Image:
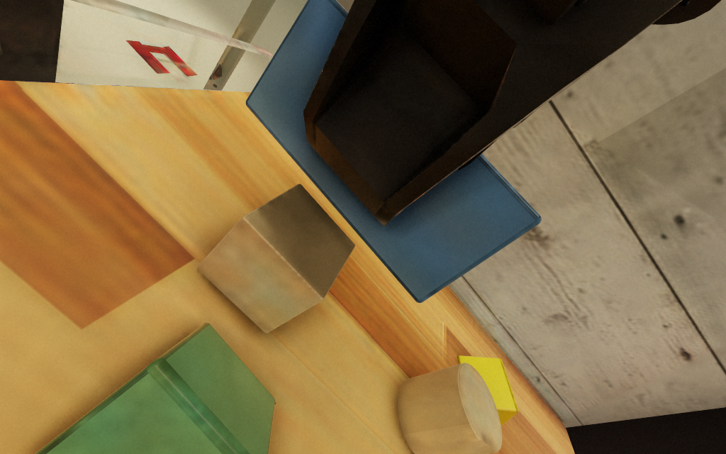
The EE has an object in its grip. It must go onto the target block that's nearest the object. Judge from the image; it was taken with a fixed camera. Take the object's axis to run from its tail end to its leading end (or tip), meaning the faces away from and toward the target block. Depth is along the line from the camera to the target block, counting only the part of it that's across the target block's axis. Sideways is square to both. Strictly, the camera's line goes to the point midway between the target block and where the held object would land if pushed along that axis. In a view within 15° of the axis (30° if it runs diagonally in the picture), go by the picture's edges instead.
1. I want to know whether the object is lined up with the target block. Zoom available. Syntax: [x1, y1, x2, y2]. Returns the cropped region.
[200, 40, 600, 440]
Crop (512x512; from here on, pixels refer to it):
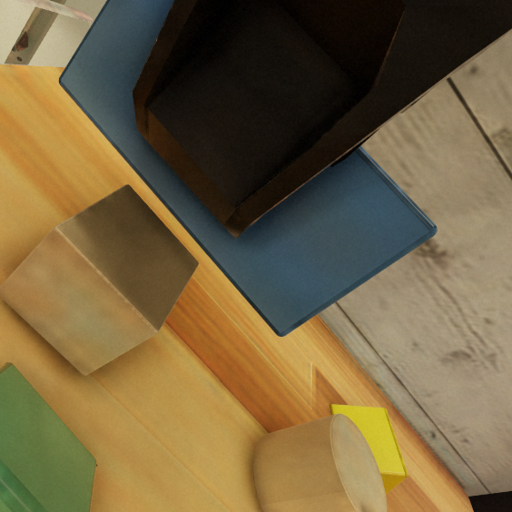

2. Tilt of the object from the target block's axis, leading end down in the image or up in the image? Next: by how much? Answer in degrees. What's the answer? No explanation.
down, 6°

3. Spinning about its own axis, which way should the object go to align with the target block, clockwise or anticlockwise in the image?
It should go anticlockwise.

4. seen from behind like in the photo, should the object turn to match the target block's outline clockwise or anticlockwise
anticlockwise

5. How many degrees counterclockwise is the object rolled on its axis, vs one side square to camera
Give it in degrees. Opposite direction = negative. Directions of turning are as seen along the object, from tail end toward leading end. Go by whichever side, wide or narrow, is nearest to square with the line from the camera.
-12

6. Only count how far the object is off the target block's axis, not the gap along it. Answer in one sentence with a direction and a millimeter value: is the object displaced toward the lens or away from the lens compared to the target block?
It is displaced 1.2 mm away from the lens.

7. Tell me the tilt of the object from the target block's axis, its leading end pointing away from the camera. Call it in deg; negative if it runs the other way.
-7

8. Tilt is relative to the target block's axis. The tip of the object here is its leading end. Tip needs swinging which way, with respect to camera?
Away from the camera.
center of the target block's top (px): (142, 248)
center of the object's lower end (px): (193, 199)
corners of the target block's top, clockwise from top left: (52, 225), (128, 180), (201, 263), (160, 335)
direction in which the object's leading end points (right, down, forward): [-0.68, 0.63, 0.38]
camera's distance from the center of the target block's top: 7.9 cm
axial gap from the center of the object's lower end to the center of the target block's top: 18.0 mm
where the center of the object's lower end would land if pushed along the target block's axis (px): (141, 242)
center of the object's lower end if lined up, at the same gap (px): (194, 204)
